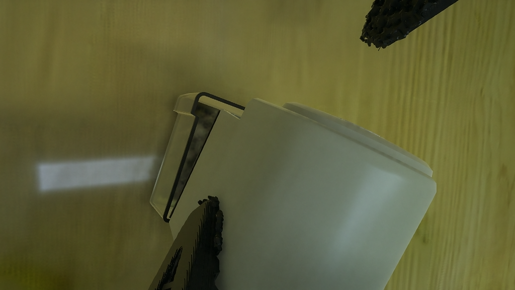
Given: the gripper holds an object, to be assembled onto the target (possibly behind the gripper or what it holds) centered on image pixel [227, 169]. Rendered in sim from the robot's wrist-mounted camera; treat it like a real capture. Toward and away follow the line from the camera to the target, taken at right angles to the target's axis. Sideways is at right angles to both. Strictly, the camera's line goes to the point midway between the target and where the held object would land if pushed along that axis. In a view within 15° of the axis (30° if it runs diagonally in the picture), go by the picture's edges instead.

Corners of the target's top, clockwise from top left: [198, 88], [291, 123], [253, 240], [155, 221]
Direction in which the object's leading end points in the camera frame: [-0.31, -0.23, 0.92]
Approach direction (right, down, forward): [-0.45, -0.14, 0.88]
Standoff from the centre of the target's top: 13.2 mm
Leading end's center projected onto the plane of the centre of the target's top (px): [234, 178]
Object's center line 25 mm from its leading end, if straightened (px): [276, 200]

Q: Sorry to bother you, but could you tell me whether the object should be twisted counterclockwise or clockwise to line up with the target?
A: Counterclockwise

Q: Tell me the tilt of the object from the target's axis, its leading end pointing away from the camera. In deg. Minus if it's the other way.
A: 5

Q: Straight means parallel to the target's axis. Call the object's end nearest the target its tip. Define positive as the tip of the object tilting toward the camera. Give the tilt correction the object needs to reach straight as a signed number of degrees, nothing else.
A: 5

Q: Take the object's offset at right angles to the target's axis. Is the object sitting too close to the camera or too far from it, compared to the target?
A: Too far

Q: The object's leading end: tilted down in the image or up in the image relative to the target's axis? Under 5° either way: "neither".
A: Up

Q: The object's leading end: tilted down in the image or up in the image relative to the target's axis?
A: Up
